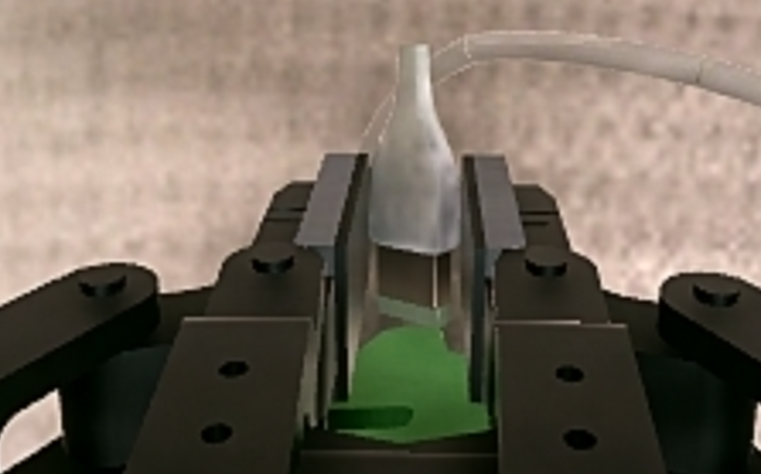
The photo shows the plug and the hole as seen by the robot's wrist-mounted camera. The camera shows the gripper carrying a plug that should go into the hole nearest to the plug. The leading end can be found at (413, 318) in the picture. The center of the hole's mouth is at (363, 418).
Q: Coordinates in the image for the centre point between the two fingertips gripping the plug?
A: (414, 228)

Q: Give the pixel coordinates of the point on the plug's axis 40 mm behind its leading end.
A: (413, 70)

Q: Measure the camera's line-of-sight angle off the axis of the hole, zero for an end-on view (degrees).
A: 67 deg

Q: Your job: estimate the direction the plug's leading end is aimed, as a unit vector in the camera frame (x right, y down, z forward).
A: [0.00, 1.00, 0.08]

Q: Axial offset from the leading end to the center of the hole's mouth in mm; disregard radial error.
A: 14.8 mm

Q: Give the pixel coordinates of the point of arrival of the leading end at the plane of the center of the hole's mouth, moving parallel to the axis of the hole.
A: (423, 407)

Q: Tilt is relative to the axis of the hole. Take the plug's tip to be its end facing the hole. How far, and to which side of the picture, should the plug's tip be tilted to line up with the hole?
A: 6° to the right

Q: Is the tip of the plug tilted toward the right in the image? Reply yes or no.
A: no

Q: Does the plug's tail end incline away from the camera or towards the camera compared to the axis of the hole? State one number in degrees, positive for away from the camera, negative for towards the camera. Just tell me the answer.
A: -1

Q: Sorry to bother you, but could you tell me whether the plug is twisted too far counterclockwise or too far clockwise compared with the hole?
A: Clockwise

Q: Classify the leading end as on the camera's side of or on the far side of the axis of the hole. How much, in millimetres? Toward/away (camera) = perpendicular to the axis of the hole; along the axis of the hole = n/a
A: far side, 1.1 mm

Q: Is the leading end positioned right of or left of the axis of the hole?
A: right
